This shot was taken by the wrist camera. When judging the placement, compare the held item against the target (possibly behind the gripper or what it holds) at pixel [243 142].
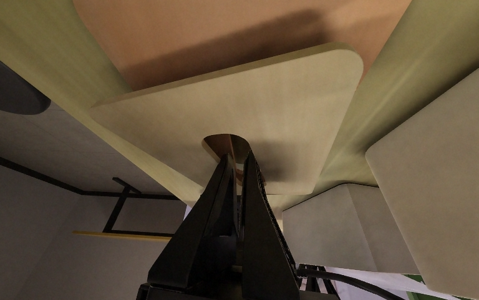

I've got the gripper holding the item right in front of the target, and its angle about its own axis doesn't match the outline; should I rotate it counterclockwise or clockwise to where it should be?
Rotate it 12° clockwise.
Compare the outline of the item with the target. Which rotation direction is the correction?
Clockwise
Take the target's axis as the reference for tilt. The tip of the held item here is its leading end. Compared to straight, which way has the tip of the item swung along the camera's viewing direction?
Toward the camera
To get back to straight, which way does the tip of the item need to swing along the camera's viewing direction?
Away from the camera
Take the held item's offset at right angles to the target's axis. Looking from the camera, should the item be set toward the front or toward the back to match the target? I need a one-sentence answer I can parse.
It should be set toward the front.
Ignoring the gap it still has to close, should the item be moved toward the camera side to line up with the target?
Yes
